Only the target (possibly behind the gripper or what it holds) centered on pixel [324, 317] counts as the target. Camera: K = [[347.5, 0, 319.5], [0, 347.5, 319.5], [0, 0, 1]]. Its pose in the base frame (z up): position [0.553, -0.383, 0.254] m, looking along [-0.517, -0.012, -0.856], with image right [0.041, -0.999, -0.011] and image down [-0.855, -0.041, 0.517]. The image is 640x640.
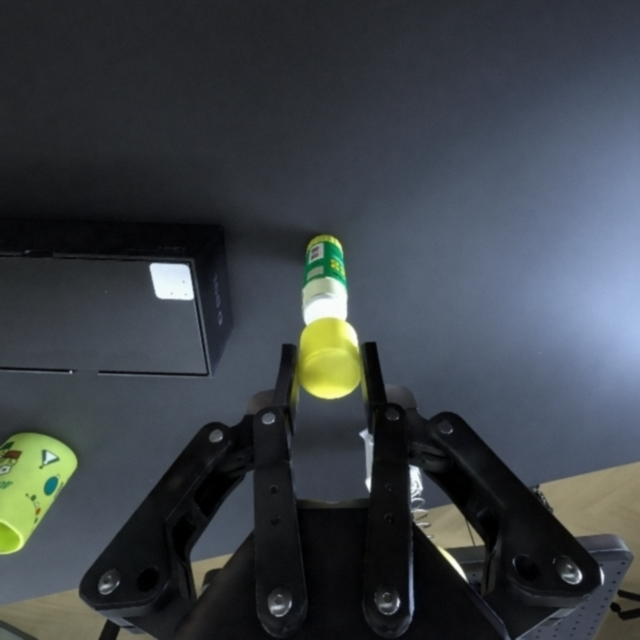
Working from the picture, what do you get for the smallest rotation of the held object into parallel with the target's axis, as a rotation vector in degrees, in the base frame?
[0, -1, 0]

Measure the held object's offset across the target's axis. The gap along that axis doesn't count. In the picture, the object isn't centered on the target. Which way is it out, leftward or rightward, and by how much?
Rightward, 2.3 mm

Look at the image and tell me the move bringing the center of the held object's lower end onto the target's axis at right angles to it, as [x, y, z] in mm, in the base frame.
[3.8, 2.5, 0.0]

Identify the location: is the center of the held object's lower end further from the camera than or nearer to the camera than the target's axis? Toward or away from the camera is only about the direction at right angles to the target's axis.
Further

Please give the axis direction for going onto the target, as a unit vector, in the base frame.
[0.00, 0.00, -1.00]

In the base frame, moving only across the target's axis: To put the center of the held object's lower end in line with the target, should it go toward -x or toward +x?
+x
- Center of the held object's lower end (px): [328, 341]
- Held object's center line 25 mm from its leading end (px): [329, 370]
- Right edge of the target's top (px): [345, 317]
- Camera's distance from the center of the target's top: 20.4 cm
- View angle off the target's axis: 31°
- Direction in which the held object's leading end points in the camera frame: [0.00, -0.51, 0.86]
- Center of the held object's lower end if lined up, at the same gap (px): [324, 335]
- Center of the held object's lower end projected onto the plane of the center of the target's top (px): [328, 322]
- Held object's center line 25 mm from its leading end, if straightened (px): [329, 371]
